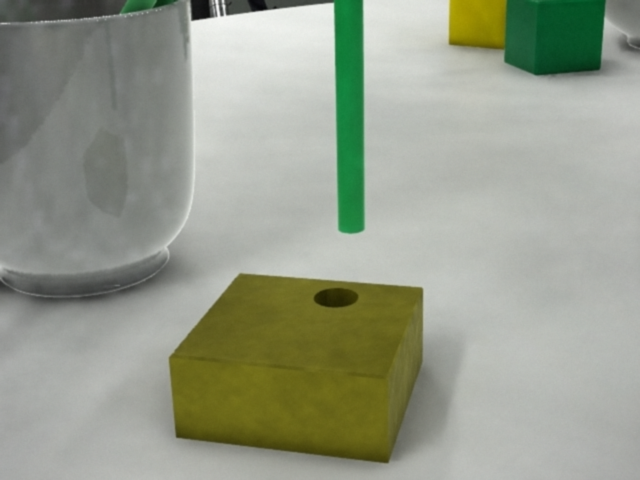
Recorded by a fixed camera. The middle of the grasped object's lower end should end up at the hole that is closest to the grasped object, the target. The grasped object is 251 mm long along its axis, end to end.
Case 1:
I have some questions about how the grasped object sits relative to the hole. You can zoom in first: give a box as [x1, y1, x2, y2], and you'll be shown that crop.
[240, 100, 480, 340]
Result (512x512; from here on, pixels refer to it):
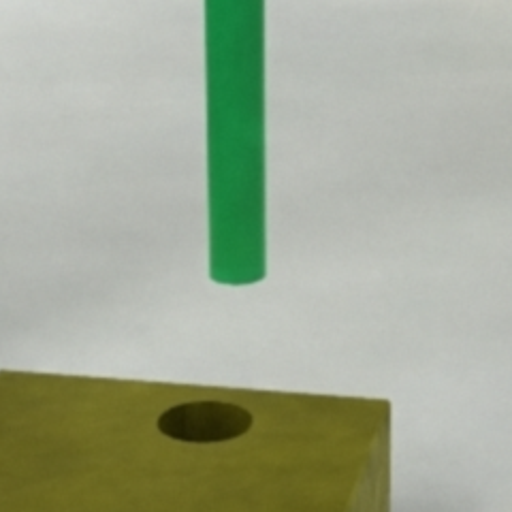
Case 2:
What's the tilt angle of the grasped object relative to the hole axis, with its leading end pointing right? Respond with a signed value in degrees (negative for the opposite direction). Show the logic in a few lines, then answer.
Leading end at (237, 273)
30 mm back along its center line: (234, 48)
If it were straight, that would be at (234, 47)
The difference has a component of 0.1 px right
At about 8.05 px/mm, that's 0.1 / 8.05 = 0.0 mm
Its top leans asin(0.0 / 30) = 0° that way
Answer: 0
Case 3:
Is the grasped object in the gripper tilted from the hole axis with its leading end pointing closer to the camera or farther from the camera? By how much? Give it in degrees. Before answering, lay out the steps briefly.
If it were straight, the grasped object would be seen about 70° from end-on
It's seen about 69° from end-on
Its top leans 70 - 69 = 1° closer to the camera, so its leading end points farther from the camera
Answer: 1 degree farther
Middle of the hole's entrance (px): (205, 421)
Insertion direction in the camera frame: [0.03, 0.93, 0.36]
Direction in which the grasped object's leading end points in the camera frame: [0.03, 0.93, 0.37]
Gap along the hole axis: 20.4 mm
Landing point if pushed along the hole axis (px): (240, 417)
